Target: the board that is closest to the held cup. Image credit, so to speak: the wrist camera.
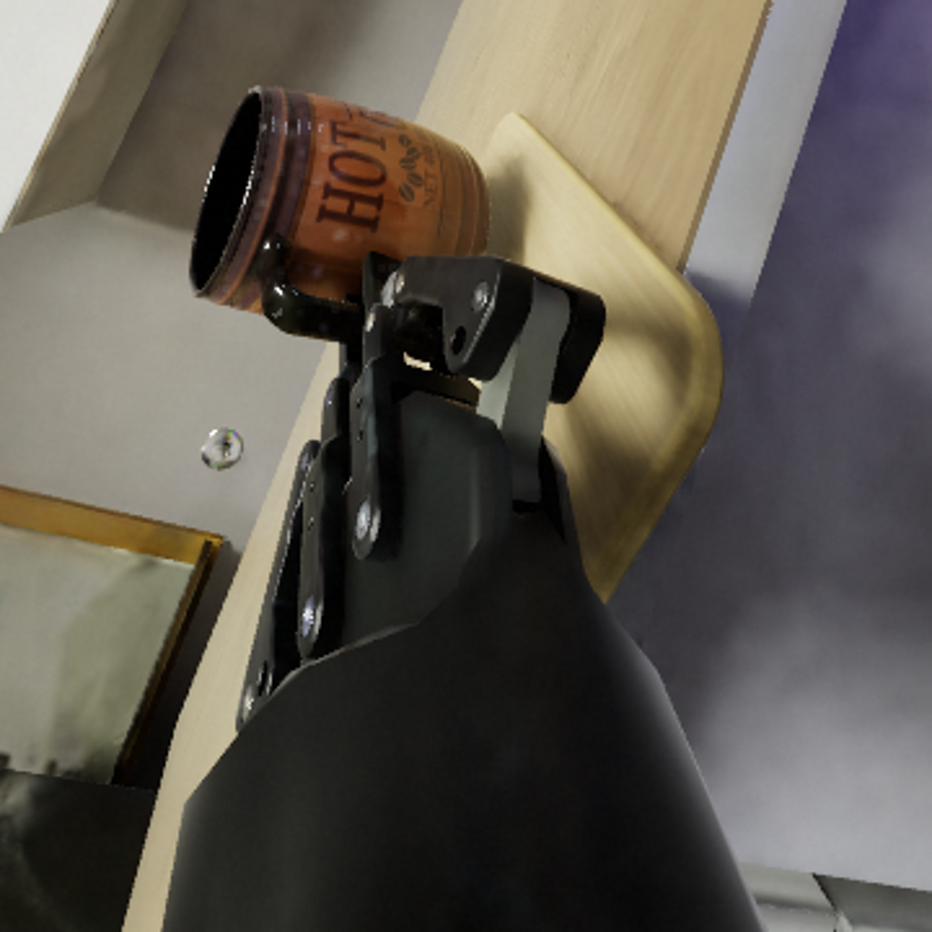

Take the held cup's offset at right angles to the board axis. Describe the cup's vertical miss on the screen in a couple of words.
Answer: Too far up
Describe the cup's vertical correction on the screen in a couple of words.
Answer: Move it down
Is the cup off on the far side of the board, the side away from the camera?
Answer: Yes
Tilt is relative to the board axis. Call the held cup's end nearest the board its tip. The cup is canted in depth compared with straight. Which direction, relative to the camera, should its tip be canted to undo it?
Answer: Toward the camera
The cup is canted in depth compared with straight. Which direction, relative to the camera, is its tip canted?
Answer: Away from the camera
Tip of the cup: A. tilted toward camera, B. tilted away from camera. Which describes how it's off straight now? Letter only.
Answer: B
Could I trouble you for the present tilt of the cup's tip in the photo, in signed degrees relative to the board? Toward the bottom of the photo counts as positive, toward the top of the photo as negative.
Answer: -6°
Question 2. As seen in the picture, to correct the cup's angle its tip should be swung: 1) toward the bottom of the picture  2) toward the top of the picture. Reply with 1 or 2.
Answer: 1
